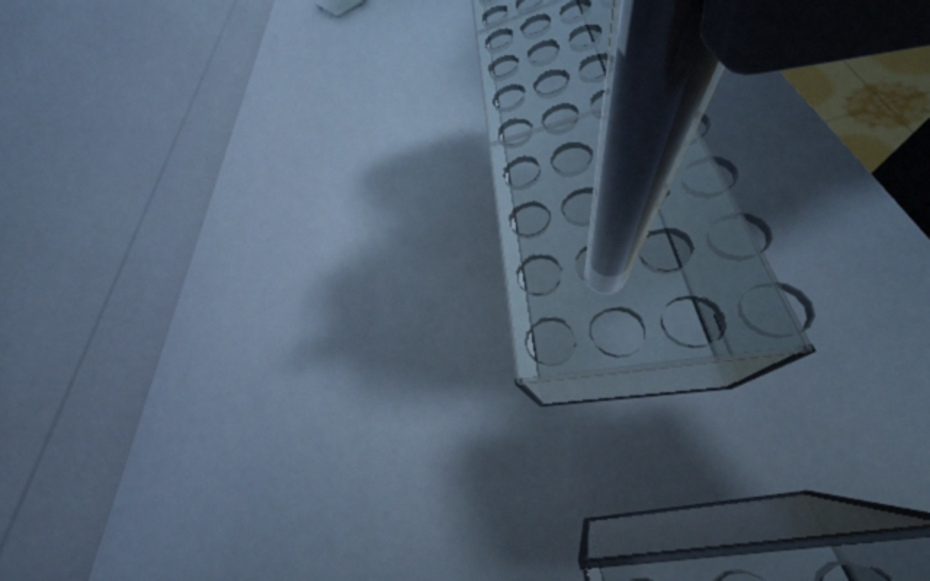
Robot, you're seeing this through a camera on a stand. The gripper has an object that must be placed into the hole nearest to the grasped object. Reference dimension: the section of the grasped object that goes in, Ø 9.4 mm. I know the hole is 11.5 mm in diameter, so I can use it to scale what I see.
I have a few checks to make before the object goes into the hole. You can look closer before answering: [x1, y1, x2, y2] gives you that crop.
[550, 180, 720, 350]
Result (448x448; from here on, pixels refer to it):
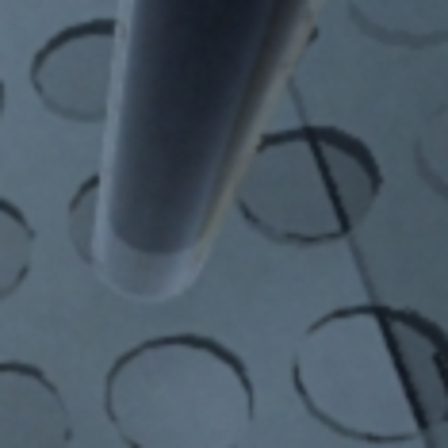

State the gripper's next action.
Tilt the object's top 3° to the left and 6° further from the camera, pivoting on its leading end. Move the object 0.2 cm to the left and 0.5 cm further from the camera. Then guide it straight in.
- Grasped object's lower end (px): [146, 253]
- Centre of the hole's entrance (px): [131, 216]
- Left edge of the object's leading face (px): [92, 250]
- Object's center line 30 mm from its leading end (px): [189, 98]
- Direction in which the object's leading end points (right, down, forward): [0.29, 0.29, 0.91]
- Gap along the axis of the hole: 0.2 cm
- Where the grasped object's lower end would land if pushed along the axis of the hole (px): [145, 262]
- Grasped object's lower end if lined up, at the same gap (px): [132, 207]
